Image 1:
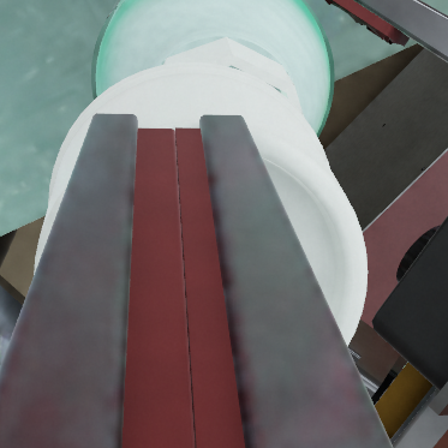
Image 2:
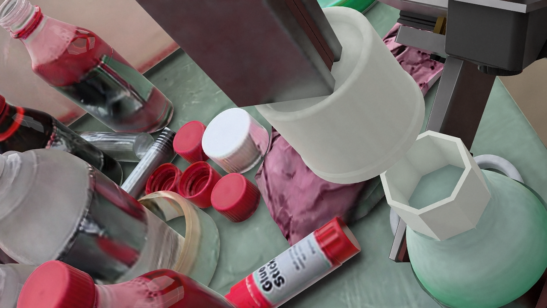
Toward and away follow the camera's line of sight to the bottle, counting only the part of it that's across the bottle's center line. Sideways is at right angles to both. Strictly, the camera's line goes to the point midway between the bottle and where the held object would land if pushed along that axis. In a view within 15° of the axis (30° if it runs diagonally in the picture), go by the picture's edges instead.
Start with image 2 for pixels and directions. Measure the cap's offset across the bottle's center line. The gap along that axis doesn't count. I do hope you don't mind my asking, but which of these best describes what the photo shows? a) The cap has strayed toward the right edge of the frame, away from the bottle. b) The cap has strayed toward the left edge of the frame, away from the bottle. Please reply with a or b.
b
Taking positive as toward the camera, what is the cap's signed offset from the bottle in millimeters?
+3.4 mm
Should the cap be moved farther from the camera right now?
Yes
